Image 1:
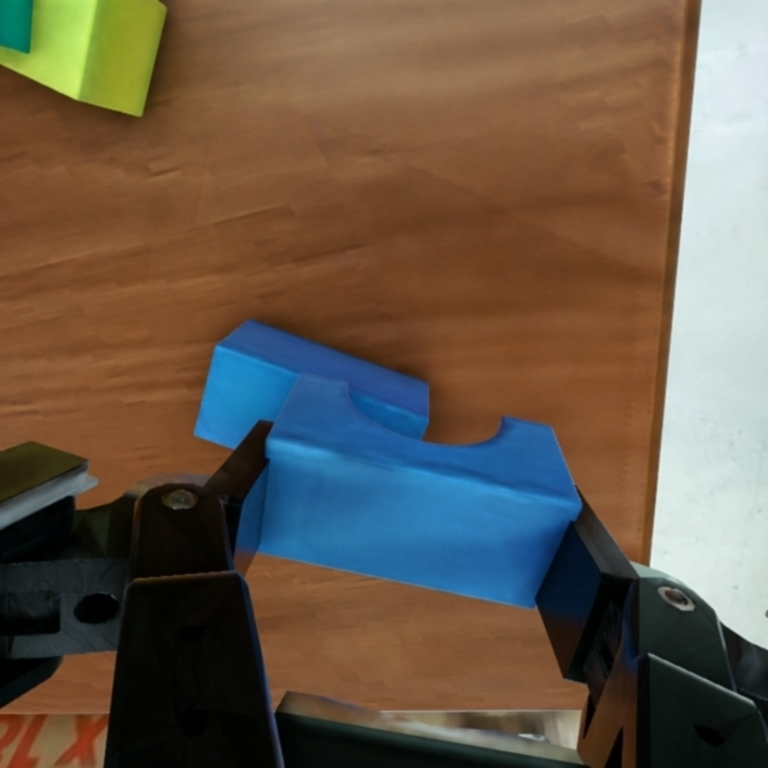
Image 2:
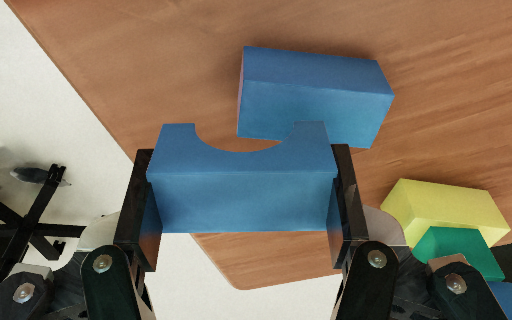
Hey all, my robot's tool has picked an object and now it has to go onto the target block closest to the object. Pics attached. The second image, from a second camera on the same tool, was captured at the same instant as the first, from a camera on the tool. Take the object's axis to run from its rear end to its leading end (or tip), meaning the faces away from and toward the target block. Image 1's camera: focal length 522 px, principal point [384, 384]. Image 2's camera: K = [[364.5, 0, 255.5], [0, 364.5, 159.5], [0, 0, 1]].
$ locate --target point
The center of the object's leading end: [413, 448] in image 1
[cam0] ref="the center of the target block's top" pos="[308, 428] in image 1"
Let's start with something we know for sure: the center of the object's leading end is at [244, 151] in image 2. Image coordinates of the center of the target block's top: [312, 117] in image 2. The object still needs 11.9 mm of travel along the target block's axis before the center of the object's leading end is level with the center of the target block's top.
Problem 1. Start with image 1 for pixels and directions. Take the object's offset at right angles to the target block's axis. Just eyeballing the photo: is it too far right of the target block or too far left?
It's too far right.
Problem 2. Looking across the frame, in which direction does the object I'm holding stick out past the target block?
To the right.
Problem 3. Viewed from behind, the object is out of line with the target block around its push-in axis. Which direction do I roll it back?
Clockwise
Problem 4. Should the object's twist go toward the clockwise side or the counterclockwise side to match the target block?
clockwise
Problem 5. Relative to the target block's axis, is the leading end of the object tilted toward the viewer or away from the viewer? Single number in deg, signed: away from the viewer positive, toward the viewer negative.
-5
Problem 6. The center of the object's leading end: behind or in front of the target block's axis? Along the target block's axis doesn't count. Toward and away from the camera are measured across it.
in front
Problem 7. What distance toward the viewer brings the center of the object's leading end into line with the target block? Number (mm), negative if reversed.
-8.6
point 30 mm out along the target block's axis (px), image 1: [279, 489]
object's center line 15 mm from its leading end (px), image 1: [411, 486]
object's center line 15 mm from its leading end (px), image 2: [244, 176]
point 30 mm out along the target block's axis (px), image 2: [323, 170]
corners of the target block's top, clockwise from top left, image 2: [242, 79], [396, 94], [370, 149], [235, 138]
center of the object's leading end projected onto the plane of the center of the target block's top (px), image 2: [244, 132]
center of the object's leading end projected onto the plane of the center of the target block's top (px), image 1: [414, 427]
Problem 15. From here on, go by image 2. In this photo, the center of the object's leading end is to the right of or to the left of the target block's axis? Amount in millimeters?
28.7 mm left
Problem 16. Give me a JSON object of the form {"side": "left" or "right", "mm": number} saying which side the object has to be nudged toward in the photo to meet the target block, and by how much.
{"side": "right", "mm": 28.7}
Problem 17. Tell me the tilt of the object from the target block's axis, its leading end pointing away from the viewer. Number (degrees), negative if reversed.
5
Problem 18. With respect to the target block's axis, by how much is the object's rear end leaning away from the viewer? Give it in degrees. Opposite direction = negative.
-5
